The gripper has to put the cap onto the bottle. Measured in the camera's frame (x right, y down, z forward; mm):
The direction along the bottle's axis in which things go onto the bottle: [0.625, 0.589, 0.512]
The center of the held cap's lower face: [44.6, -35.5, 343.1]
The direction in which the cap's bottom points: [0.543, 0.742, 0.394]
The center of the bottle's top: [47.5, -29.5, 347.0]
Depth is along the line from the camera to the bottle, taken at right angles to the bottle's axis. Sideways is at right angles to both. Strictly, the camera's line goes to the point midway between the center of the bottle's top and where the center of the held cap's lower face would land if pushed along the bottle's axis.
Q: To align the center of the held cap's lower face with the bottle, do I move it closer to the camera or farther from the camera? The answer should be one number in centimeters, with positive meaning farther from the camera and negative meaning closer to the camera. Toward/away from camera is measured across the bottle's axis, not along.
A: -0.03
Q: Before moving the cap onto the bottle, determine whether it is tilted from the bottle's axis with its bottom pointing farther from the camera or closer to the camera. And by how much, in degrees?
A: Closer, 9°
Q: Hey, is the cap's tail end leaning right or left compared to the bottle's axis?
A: Right
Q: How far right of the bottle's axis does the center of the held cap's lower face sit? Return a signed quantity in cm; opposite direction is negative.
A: 0.24
